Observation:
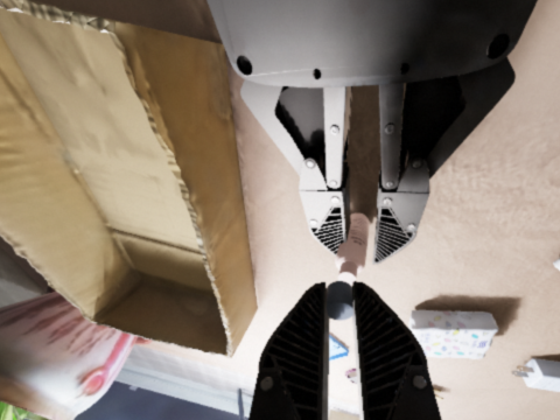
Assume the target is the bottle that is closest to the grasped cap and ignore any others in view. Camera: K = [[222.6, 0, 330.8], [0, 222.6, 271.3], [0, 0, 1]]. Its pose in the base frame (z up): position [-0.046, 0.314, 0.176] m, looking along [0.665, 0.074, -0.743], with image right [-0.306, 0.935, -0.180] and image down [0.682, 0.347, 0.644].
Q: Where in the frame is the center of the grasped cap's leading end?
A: [339, 290]
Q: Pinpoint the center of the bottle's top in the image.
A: [346, 279]
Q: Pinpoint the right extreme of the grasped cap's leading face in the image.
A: [353, 291]
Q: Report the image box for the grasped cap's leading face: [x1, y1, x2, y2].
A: [325, 280, 353, 299]
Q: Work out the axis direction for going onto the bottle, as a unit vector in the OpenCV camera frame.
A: [0.18, -0.64, 0.74]
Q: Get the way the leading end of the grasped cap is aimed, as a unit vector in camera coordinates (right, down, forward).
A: [0.01, -0.64, 0.77]
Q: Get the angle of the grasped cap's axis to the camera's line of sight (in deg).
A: 45
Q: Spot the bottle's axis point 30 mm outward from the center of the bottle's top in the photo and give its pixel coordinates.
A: [339, 317]
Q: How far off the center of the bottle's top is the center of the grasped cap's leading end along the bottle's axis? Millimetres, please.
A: 18.2 mm
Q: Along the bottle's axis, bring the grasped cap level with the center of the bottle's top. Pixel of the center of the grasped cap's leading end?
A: [344, 269]
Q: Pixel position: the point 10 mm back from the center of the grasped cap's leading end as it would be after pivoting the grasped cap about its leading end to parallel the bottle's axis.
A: [336, 304]
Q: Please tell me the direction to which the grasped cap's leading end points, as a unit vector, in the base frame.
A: [0.07, -0.15, -0.99]
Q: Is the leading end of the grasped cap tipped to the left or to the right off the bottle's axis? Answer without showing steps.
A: Left
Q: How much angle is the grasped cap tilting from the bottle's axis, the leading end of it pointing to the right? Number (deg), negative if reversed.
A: -10
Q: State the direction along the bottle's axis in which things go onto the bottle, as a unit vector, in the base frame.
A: [0.00, 0.00, -1.00]
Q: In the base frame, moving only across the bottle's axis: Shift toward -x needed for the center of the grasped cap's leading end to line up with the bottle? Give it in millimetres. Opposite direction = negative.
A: -6.8
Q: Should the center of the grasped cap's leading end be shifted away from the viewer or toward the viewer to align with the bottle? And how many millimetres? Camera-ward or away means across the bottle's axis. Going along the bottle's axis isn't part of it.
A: 7.6 mm away
